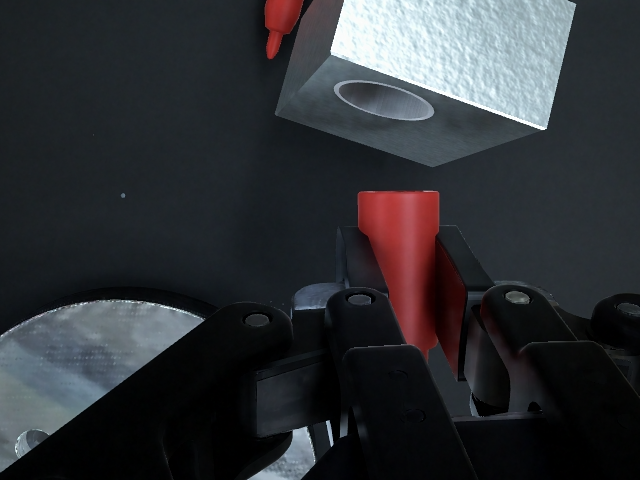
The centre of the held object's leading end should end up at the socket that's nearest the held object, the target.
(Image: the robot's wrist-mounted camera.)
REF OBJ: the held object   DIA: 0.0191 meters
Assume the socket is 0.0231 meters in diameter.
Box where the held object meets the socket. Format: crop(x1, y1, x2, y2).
crop(290, 50, 640, 400)
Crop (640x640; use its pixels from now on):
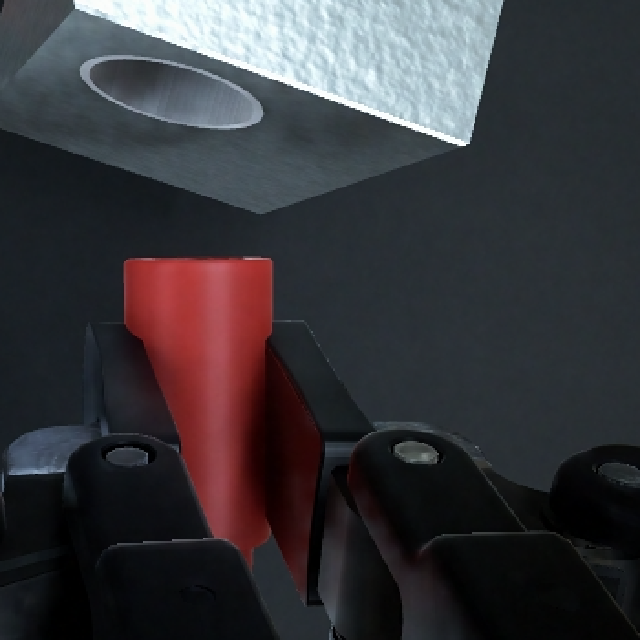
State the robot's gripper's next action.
Swing the held object's tail end 15° to the left and 12° nearer to the camera, pivoting on its leading end. Shift the held object 0.9 cm to the left and 0.7 cm further from the camera. Then push it straight in.
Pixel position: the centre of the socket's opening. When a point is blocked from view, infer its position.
(171, 94)
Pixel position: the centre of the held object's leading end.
(198, 258)
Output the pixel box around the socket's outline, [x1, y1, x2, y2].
[89, 59, 254, 125]
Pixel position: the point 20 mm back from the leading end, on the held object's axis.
(198, 412)
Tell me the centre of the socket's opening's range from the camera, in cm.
18.1 cm
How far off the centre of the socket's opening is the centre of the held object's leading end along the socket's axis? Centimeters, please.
2.2 cm
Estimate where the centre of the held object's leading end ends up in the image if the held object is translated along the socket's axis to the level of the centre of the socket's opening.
(240, 94)
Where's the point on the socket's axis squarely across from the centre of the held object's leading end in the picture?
(129, 251)
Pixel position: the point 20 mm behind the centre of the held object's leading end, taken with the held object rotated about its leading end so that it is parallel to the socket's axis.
(159, 408)
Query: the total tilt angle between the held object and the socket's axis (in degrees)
19°
